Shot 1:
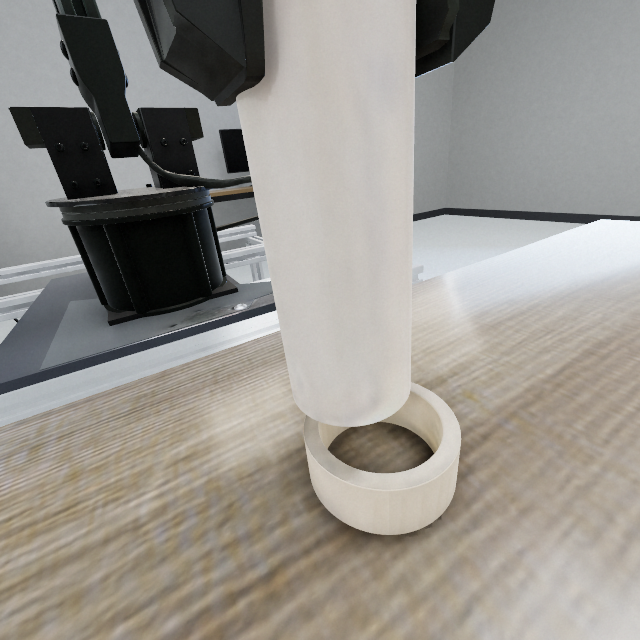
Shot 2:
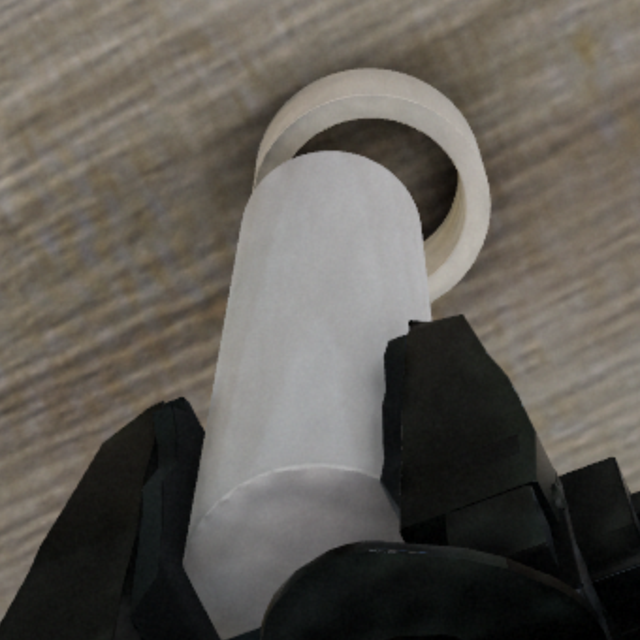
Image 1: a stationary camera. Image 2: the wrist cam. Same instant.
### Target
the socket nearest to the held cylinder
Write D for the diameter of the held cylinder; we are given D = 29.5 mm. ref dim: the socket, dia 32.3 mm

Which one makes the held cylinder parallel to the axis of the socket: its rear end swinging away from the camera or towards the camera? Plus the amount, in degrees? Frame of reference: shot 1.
1° away
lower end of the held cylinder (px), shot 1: [350, 384]
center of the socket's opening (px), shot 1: [378, 420]
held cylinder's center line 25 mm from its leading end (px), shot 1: [342, 293]
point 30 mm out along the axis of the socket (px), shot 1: [375, 320]
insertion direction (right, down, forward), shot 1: [0.10, 0.90, 0.42]
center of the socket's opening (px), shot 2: [370, 208]
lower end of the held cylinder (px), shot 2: [331, 234]
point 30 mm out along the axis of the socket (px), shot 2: [376, 282]
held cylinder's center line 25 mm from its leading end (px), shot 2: [329, 303]
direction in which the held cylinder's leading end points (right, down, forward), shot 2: [0.04, -0.26, 0.96]
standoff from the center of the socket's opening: 12.5 mm
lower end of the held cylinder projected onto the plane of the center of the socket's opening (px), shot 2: [330, 206]
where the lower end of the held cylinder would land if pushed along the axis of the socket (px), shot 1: [353, 422]

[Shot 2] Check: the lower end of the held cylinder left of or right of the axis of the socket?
left

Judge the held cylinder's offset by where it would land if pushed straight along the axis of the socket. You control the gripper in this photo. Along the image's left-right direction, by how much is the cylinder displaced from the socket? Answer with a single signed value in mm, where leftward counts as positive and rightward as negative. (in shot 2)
+6.8 mm
